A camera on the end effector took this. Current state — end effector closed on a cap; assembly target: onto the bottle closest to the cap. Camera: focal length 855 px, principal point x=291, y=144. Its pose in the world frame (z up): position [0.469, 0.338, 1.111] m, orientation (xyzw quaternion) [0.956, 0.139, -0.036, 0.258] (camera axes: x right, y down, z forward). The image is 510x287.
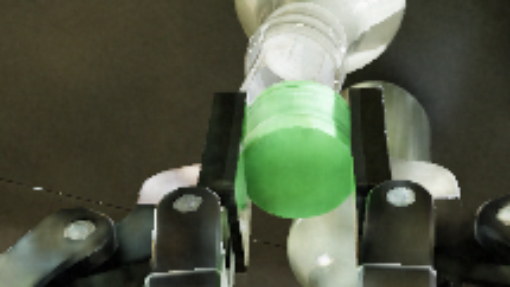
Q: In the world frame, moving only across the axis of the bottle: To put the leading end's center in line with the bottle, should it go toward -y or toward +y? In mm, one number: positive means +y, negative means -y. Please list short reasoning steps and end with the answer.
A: Move to the right ≈ -5.0 mm, along [1.00, -0.02, 0.00]
Move further from the camera ≈ -4.3 mm, along [-0.02, -1.00, 0.00]
y: -5.0 × -0.02 + -4.3 × -1.0 = 4.4 mm
Final answer: +4.4

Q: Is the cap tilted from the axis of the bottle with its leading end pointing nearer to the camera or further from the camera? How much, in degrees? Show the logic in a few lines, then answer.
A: Leading end at x=298, y=126
10 mm back along its center line: x=298, y=153
If it were straight, that would be at x=292, y=148
The difference has a component of 3.9 px further from the camera
At about 4.03 px/mm, that's 3.9 / 4.03 = 1.0 mm
Its tail end leans asin(1.0 / 10) = 6° that way, so its leading end points nearer to the camera
Final answer: 6 deg nearer

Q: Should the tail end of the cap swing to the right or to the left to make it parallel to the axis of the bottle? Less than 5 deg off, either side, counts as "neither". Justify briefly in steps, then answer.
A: Leading end at x=298, y=126
10 mm back along its center line: x=298, y=153
If it were straight, that would be at x=292, y=148
The difference has a component of 7.4 px to the right
At about 4.67 px/mm, that's 7.4 / 4.67 = 1.6 mm
Its tail end leans asin(1.6 / 10) = 9° that way, so its leading end points to the left
Final answer: Left

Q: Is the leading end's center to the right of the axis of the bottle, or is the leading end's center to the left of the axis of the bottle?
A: Right

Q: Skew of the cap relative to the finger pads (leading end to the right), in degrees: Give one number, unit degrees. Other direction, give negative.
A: 0

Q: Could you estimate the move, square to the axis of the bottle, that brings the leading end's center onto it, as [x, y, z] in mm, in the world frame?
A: [-4.9, 4.4, 0.0]

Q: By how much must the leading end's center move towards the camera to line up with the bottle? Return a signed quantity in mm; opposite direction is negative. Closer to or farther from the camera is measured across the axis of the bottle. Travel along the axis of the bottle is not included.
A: +4.3

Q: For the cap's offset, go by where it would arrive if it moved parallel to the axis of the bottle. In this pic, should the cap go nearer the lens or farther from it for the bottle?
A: Nearer

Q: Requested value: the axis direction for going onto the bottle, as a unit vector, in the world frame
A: [0.00, 0.00, -1.00]

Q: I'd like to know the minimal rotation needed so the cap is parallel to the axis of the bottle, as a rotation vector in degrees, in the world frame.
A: [-6, -9, 0]
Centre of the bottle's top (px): x=284, y=96
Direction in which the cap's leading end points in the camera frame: [0.01, -0.60, 0.80]
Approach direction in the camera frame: [0.14, -0.48, 0.86]
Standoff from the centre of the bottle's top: 3.6 mm
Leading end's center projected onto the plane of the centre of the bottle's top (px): x=300, y=119
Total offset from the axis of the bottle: 6.6 mm
